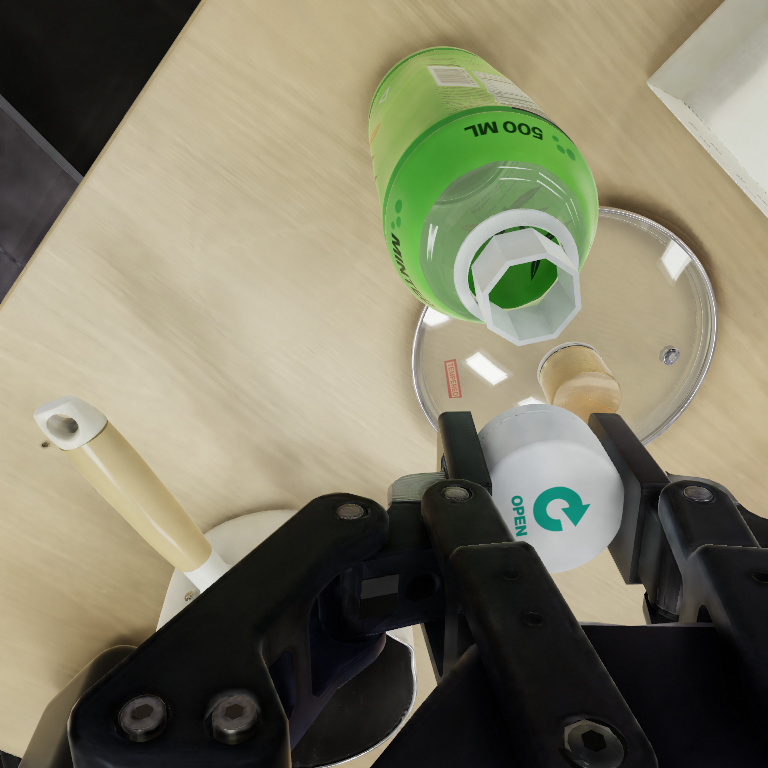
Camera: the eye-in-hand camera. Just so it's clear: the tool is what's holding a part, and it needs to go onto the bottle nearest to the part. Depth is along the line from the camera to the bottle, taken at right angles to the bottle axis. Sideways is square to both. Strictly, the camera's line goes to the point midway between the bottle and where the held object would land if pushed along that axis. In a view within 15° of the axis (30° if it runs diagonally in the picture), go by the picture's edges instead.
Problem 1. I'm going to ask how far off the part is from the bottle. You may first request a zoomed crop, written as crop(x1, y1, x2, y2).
crop(270, 130, 680, 540)
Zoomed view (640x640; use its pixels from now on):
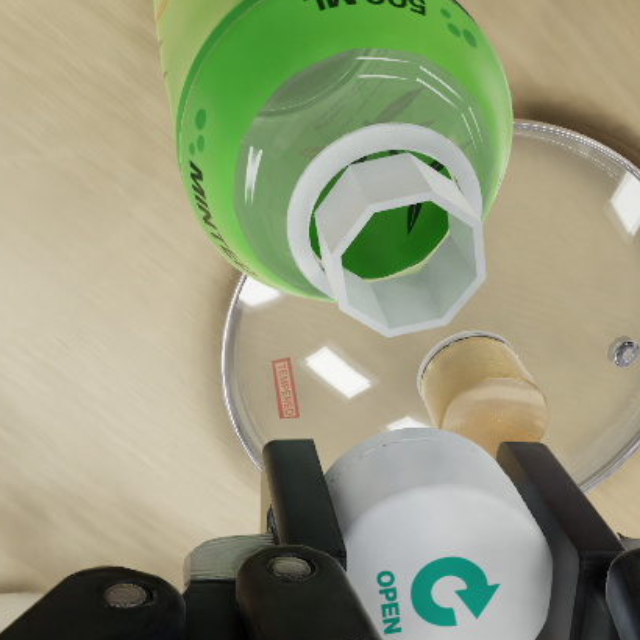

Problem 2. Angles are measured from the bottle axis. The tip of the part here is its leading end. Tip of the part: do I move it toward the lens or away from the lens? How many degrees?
Toward the lens, 13°

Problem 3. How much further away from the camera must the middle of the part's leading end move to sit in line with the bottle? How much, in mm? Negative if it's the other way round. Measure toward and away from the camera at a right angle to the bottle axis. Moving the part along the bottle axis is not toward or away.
-22.5

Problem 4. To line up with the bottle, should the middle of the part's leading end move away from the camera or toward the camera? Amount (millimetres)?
22.5 mm toward

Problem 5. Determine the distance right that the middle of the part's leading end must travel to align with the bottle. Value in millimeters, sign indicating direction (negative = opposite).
14.7
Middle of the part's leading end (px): (410, 523)
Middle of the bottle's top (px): (409, 267)
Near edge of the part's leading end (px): (369, 435)
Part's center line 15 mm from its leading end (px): (431, 572)
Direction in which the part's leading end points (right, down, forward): [0.01, -0.32, 0.95]
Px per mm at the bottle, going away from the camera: 5.8
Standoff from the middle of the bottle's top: 29.1 mm
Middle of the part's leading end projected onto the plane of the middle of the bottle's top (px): (371, 415)
